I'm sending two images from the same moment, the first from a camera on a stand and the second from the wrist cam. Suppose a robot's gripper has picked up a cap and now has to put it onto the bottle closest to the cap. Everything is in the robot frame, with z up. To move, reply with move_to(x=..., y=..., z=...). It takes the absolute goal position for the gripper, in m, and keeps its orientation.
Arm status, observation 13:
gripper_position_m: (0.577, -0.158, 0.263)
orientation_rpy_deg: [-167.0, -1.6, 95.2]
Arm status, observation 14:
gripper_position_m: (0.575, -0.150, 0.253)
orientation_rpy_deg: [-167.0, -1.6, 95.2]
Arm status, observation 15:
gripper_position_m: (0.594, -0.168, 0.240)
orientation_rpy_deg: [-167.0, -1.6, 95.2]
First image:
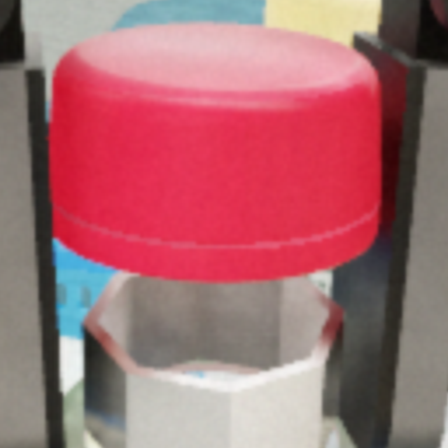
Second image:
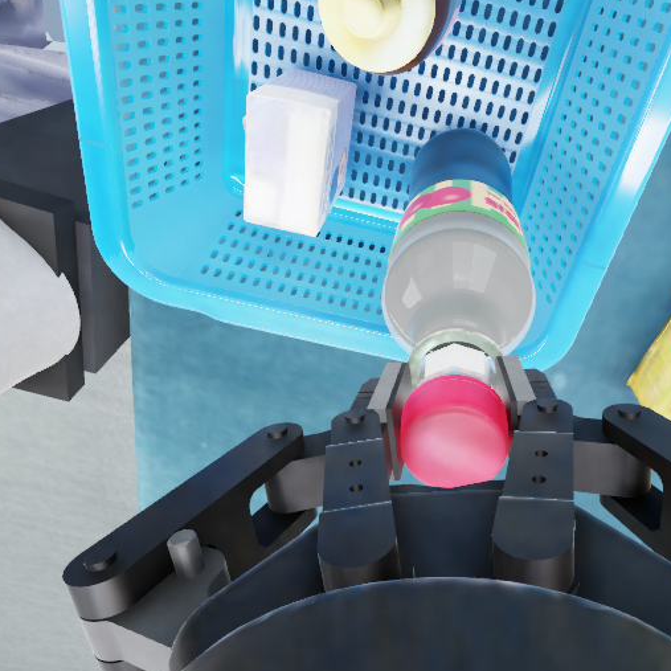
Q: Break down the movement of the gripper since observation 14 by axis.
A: (0.019, -0.018, -0.013)
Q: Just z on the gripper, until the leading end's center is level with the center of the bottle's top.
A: move_to(x=0.594, y=-0.168, z=0.230)
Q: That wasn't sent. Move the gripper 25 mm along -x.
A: move_to(x=0.569, y=-0.168, z=0.240)
